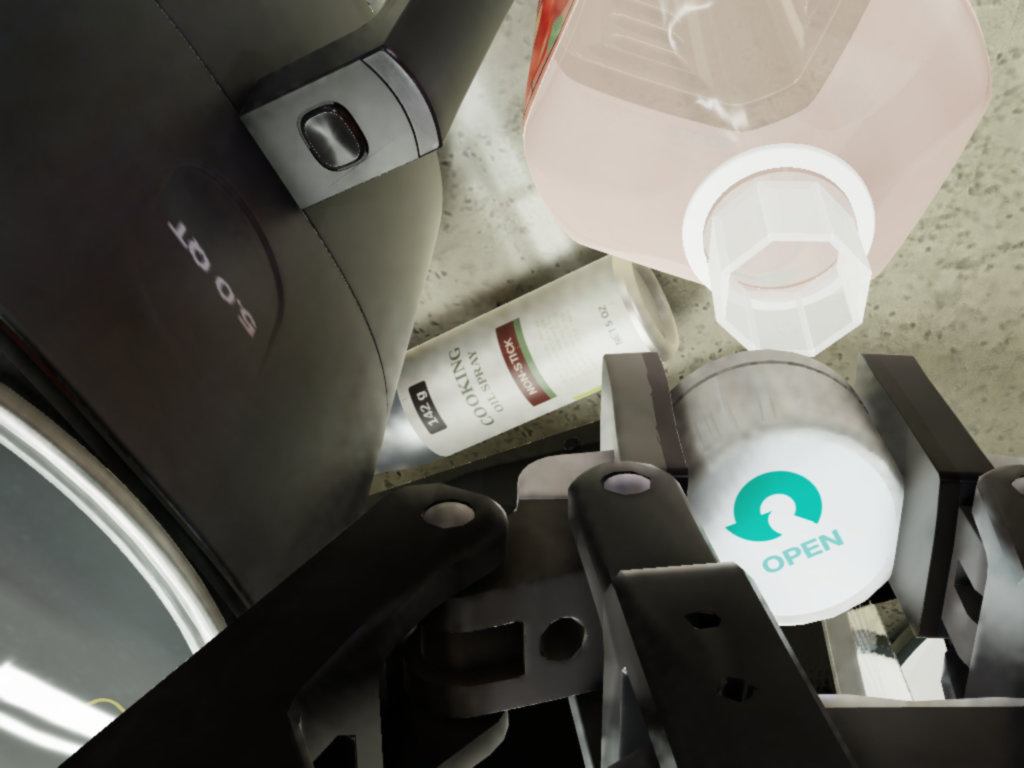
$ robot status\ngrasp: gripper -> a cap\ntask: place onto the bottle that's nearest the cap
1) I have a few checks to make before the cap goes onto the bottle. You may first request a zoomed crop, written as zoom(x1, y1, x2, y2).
zoom(420, 120, 980, 680)
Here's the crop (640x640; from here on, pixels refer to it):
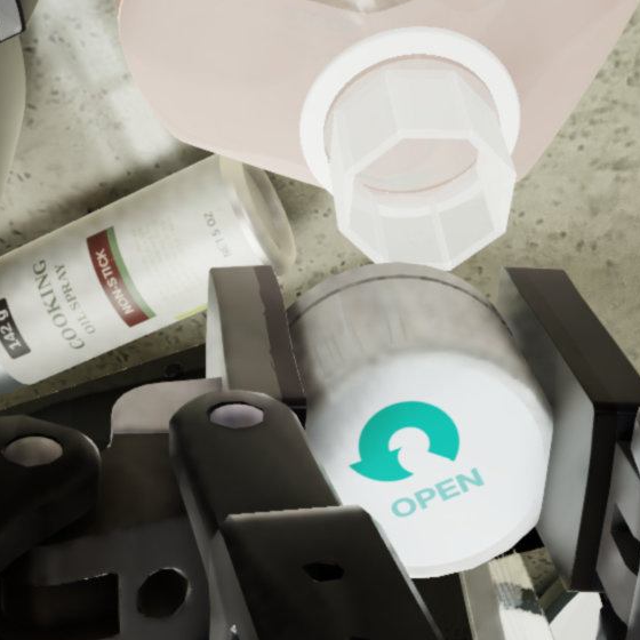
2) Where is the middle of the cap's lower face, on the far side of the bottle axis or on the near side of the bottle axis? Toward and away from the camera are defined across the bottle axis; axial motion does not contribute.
far side
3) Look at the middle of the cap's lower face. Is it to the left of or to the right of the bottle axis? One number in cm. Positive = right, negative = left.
-1.0
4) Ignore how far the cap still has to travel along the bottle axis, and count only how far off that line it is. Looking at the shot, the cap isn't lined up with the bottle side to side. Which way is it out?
Left
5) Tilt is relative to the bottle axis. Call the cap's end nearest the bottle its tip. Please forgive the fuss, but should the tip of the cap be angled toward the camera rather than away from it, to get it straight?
Yes
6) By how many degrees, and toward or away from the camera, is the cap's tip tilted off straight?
12 degrees, away from the camera.
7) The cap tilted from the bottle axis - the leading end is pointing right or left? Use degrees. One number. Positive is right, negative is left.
-4
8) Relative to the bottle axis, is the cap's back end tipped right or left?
right
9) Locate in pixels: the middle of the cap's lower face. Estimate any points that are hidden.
[386, 379]
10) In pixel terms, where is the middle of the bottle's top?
[425, 203]
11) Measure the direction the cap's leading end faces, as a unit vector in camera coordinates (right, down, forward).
[0.03, -0.42, 0.91]
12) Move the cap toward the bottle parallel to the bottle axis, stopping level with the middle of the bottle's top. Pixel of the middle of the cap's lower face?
[358, 223]
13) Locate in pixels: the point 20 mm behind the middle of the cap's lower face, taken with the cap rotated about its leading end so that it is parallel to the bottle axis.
[407, 497]
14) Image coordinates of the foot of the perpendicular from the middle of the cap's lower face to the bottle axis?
[465, 358]
